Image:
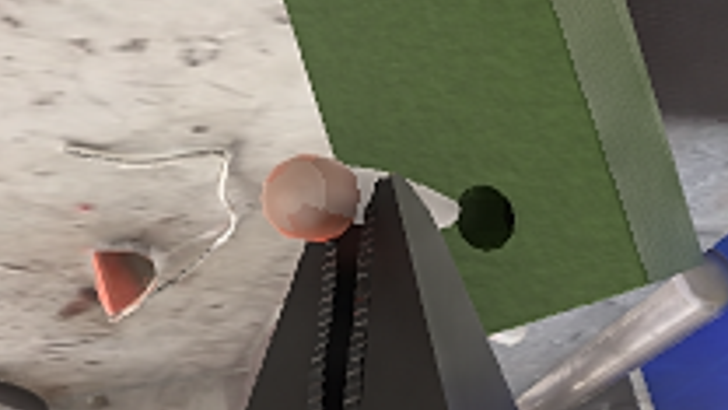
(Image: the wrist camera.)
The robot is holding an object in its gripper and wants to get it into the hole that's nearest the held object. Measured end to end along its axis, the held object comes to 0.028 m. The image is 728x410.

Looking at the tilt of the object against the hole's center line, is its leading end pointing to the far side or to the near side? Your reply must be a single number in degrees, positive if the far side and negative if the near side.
-2
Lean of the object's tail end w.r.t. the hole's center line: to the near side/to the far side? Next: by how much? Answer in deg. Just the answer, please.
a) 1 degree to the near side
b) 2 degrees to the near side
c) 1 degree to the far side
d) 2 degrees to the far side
d
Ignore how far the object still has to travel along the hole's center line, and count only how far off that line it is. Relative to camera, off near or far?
Near
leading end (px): (445, 214)
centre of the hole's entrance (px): (484, 217)
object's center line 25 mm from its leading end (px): (307, 190)
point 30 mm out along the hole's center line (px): (368, 229)
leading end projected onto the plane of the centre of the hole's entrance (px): (514, 209)
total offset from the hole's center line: 3.2 mm
